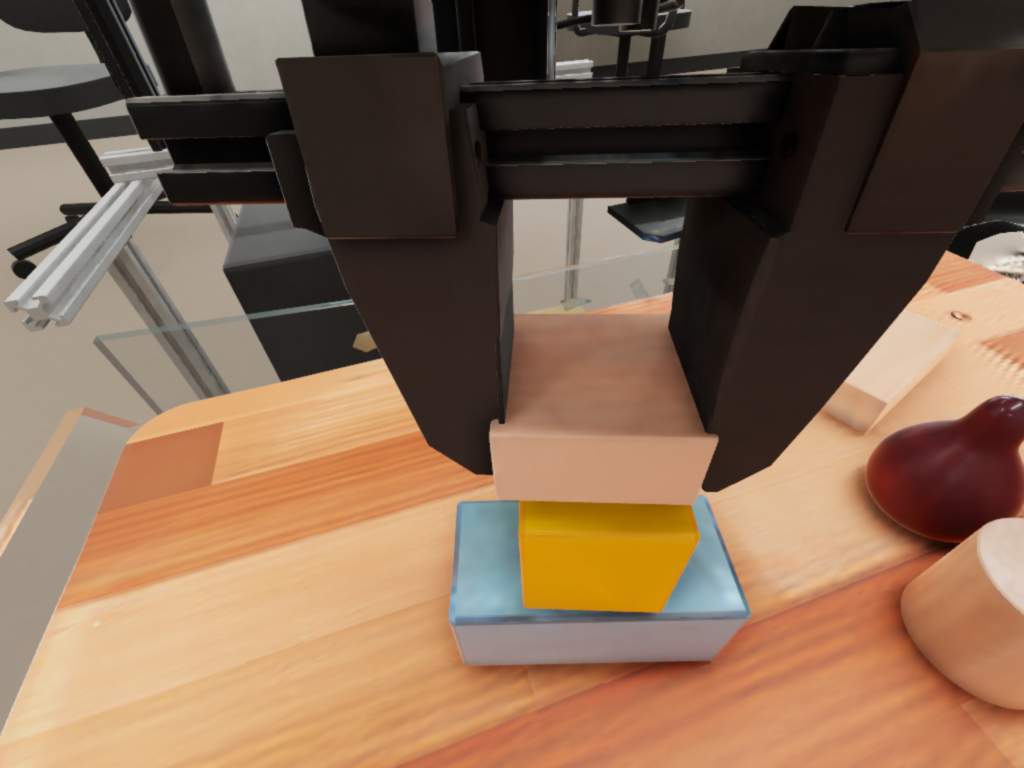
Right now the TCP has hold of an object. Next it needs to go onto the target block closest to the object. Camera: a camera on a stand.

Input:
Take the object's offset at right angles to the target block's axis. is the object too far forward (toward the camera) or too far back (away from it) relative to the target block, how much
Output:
too far back, 1.7 mm

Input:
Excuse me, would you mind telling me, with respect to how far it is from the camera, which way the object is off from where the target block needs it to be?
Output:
Too far from the camera

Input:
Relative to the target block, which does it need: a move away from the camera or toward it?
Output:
toward

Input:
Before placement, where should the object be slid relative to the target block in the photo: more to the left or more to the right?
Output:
It should be slid more to the right.

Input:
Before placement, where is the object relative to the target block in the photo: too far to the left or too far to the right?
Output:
It's too far to the left.

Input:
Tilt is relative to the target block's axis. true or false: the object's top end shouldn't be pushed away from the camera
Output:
true

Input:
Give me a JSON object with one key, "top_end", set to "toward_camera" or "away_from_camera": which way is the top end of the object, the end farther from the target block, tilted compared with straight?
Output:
{"top_end": "away_from_camera"}

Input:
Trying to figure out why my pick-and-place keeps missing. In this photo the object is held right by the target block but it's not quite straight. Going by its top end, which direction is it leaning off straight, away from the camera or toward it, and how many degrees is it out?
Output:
Away from the camera, 2.4°
